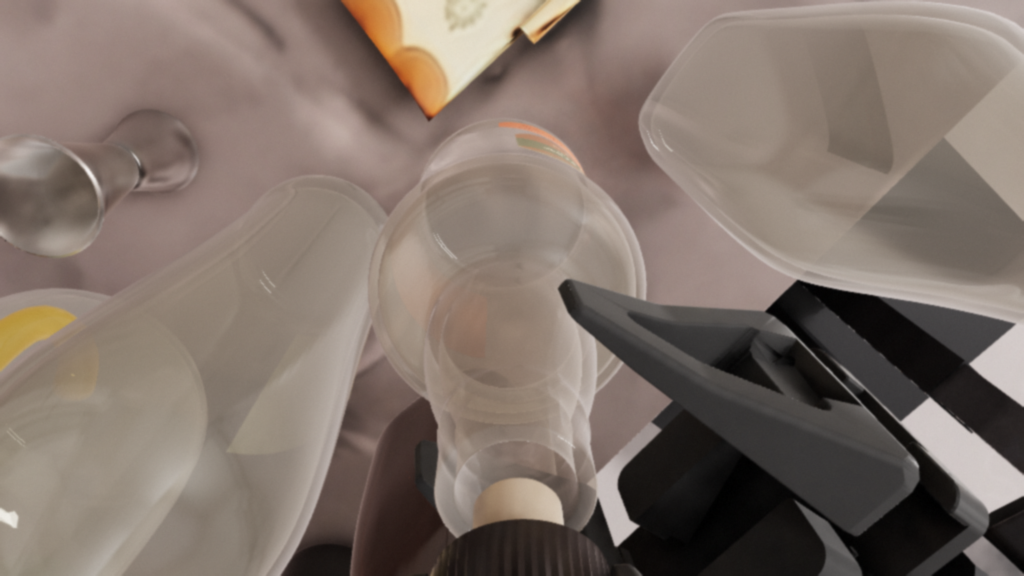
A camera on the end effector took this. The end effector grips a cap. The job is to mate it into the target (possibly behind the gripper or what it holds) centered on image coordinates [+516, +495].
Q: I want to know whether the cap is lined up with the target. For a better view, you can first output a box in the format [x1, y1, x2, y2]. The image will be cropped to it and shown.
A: [400, 346, 630, 576]
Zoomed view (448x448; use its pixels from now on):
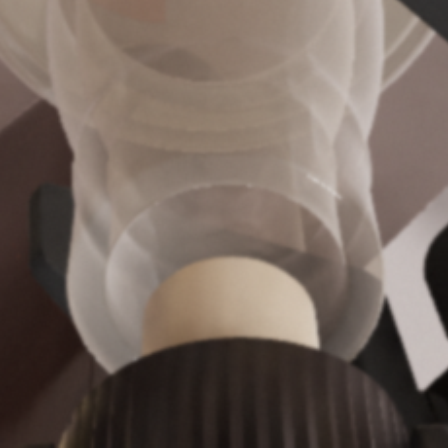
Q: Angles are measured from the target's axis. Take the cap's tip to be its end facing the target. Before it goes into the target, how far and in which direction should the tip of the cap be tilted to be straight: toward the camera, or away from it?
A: 8° away from the camera
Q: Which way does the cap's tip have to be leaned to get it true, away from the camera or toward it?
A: Away
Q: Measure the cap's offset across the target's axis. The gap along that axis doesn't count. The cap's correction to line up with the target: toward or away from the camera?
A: Away
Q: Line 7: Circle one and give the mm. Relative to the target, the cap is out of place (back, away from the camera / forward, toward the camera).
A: Forward, toward the camera, 1.6 mm
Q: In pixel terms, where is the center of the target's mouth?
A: [226, 292]
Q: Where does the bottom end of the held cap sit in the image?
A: [228, 314]
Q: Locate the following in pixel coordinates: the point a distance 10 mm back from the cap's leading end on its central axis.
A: [232, 406]
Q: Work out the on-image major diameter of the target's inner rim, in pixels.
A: 245
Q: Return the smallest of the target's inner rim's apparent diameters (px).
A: 200
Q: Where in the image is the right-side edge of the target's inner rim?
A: [349, 286]
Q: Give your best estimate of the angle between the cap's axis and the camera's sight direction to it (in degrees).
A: 47
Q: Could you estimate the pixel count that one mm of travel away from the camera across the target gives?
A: 8.8
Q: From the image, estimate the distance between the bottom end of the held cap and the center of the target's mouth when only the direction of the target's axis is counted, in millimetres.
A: 5.1
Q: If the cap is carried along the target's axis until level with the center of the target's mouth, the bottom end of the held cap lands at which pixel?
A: [226, 277]
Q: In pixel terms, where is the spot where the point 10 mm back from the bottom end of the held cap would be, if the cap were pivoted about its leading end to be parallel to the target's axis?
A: [232, 394]
